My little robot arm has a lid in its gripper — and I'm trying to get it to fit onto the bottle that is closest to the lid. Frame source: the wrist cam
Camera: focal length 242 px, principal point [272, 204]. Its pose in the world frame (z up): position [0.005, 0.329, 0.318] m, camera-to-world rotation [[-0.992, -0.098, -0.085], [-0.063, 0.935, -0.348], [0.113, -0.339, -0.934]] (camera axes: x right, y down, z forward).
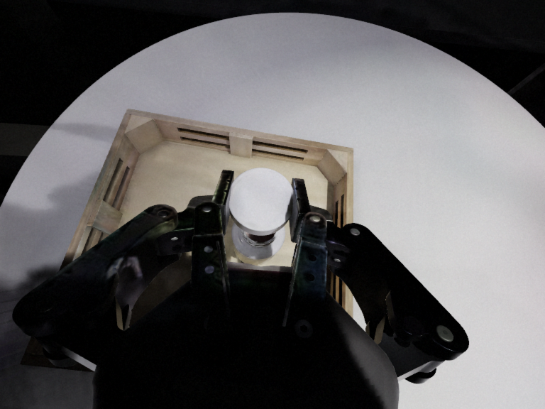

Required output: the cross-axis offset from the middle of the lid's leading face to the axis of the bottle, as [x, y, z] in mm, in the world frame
[-4.7, -7.0, 0.0]
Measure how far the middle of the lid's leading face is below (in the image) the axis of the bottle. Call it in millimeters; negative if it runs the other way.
6.7
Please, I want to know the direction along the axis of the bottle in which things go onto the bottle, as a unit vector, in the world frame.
[0.00, 0.00, -1.00]
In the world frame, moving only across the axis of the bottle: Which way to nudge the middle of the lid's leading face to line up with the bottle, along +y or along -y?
-y
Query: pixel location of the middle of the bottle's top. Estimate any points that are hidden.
[260, 225]
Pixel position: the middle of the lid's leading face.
[260, 203]
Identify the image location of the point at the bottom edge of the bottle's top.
[260, 244]
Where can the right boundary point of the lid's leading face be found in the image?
[292, 205]
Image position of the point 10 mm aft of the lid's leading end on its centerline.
[261, 198]
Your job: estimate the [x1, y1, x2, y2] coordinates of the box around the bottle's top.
[242, 207, 279, 244]
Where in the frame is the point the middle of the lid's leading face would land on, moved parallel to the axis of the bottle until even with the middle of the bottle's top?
[255, 232]
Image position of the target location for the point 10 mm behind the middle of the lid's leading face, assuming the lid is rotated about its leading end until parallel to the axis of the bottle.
[261, 198]
